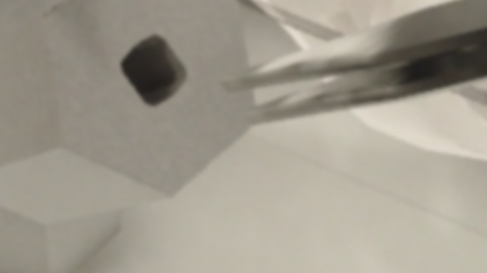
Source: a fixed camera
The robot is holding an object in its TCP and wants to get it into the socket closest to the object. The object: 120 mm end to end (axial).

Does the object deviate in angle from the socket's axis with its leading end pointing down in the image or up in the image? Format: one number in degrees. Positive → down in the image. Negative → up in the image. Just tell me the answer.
-1
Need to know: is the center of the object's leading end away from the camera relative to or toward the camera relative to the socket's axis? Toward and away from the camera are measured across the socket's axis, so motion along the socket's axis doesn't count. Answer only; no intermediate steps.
Toward
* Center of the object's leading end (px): x=237, y=100
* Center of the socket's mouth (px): x=154, y=70
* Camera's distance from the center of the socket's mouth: 22.0 cm
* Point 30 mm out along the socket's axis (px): x=262, y=29
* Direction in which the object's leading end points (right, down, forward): [-0.44, 0.13, 0.89]
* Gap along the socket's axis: 0.032 m
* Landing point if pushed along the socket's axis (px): x=123, y=136
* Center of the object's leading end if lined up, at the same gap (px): x=271, y=26
